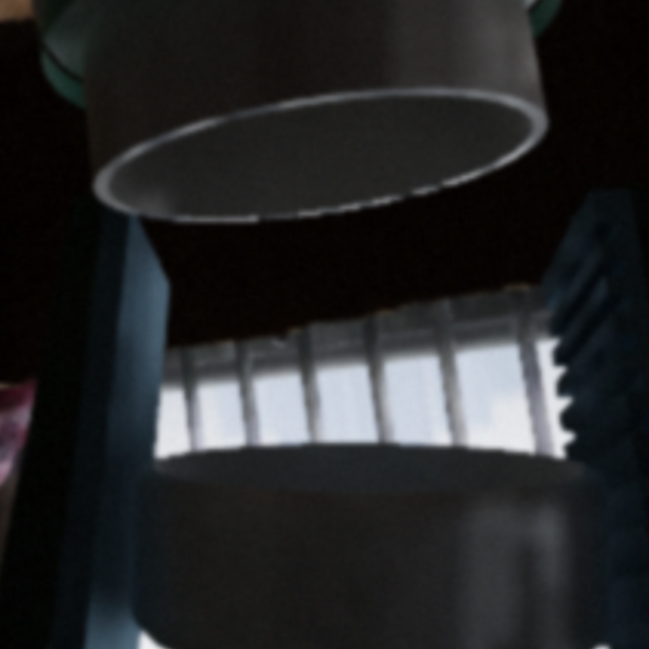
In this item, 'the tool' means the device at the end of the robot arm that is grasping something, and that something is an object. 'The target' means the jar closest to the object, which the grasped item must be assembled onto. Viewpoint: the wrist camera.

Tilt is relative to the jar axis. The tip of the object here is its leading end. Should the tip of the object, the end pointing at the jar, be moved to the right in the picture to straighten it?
No
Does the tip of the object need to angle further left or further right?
Further left
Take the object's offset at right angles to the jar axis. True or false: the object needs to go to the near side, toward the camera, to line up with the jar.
True
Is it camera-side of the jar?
No.
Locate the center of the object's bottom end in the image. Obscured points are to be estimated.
(363, 461)
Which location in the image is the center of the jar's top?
(319, 170)
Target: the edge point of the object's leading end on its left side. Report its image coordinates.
(140, 460)
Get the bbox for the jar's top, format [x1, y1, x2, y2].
[93, 88, 548, 221]
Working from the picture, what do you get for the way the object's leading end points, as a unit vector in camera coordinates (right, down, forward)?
[0.00, -0.99, 0.13]
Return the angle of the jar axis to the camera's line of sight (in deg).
76
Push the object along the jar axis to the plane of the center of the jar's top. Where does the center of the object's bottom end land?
(326, 204)
